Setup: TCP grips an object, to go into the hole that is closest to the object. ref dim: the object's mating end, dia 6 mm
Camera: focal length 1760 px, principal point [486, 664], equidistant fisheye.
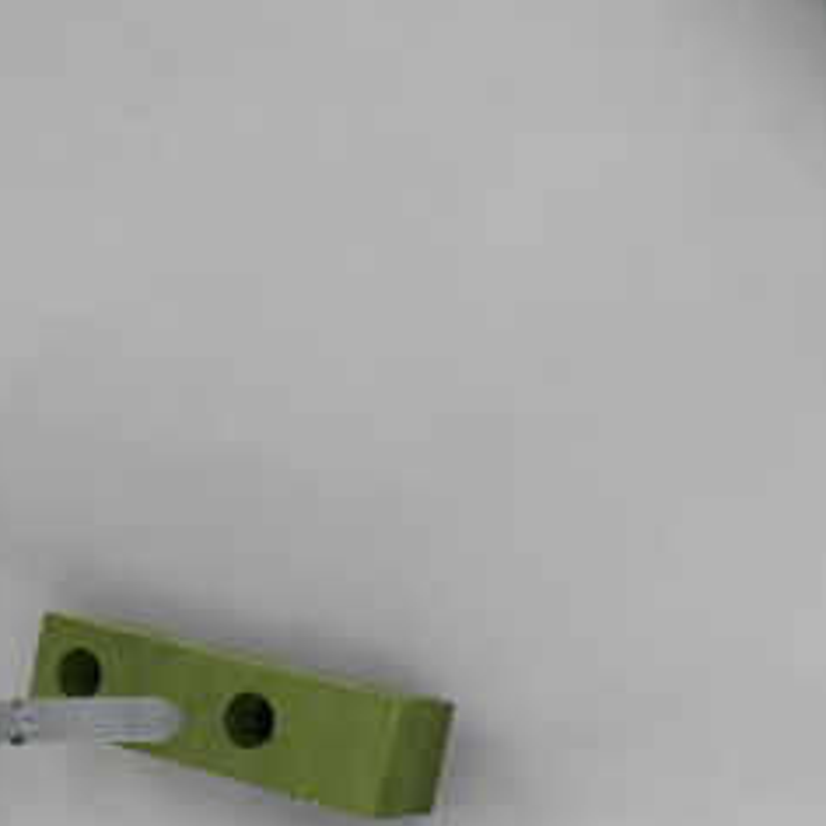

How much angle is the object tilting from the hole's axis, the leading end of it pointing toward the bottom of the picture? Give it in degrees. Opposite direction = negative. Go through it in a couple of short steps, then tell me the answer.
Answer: Leading end at [175, 719]
30 mm back along its center line: [20, 722]
If it were straight, that would be at [49, 717]
The difference has a component of 4.8 px toward the bottom of the picture
At about 7.8 px/mm, that's 4.8 / 7.8 = 0.6 mm
Its tail end leans asin(0.6 / 30) = 1° that way, so its leading end points toward the top of the picture
Final answer: -1
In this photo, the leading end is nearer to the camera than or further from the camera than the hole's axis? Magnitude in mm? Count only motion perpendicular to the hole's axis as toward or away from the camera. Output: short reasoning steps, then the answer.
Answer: Leading end at [175, 719], hole at [248, 720]
Gap along the axis ≈ 20.4 mm
Pushed straight in, it lands at [247, 719]
Its miss has a component of 0.7 px further from the camera
Scale that way ≈ 5.66 px/mm
Offset = 0.7 / 5.66 = 0.1 mm
Final answer: further, 0.1 mm
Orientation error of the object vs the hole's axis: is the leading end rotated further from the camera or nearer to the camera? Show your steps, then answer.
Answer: Leading end at [175, 719]
30 mm back along its center line: [20, 722]
If it were straight, that would be at [49, 717]
The difference has a component of 30.9 px further from the camera
At about 6.14 px/mm, that's 30.9 / 6.14 = 5.0 mm
Its tail end leans asin(5.0 / 30) = 10° that way, so its leading end points nearer to the camera
Final answer: nearer
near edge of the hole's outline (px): [273, 720]
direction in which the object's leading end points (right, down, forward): [0.53, 0.01, 0.85]
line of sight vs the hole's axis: 30 degrees
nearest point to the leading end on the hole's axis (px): [176, 720]
